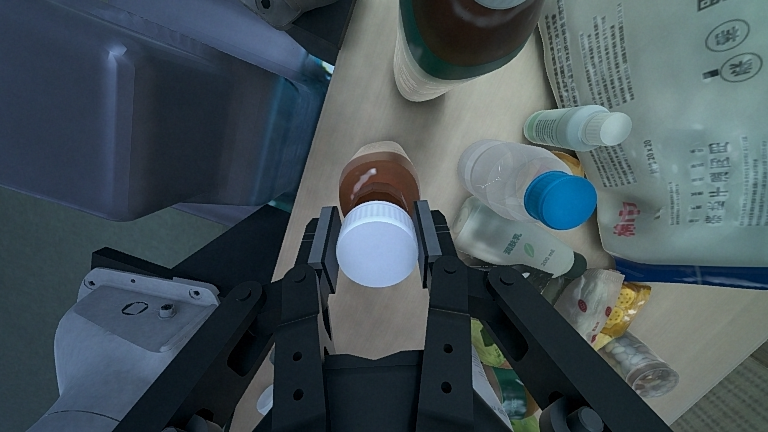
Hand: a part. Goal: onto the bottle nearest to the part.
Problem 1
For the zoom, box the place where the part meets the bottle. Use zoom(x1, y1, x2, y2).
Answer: zoom(300, 170, 450, 320)
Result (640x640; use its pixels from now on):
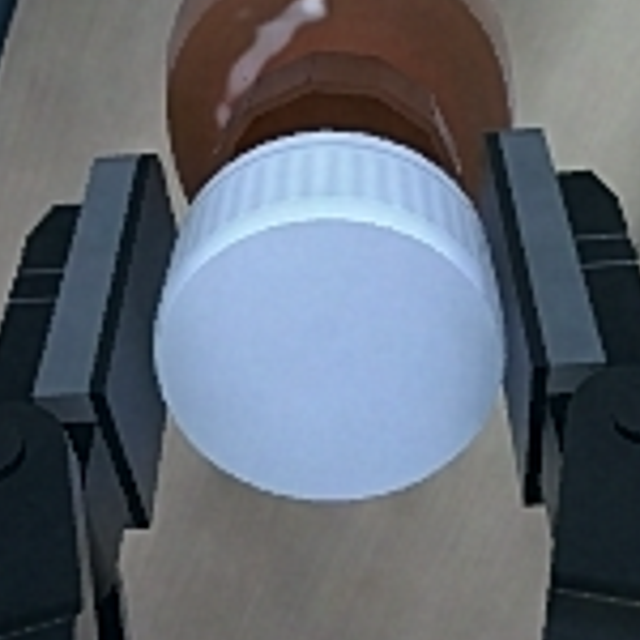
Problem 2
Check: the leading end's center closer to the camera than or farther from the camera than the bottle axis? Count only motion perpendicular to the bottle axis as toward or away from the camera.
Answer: Farther
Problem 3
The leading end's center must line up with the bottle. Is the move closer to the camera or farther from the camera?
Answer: Closer
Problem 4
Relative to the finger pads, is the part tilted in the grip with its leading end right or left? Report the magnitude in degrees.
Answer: 0°
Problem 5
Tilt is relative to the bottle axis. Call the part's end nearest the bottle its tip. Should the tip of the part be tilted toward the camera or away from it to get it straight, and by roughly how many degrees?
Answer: Away from the camera, 7°
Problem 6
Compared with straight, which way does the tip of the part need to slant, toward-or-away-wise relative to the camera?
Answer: Away from the camera
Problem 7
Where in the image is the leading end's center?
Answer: [332, 269]
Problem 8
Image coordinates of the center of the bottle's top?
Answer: [334, 206]
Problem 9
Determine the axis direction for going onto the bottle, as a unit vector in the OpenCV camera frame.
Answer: [0.01, -0.34, 0.94]
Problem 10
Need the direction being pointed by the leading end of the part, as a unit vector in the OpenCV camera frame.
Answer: [-0.01, -0.46, 0.89]
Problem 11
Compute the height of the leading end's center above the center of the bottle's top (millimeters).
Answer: 5.8 mm
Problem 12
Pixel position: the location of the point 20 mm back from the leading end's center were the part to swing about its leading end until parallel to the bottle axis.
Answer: [327, 344]
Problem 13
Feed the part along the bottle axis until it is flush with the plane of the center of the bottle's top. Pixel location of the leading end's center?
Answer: [333, 251]
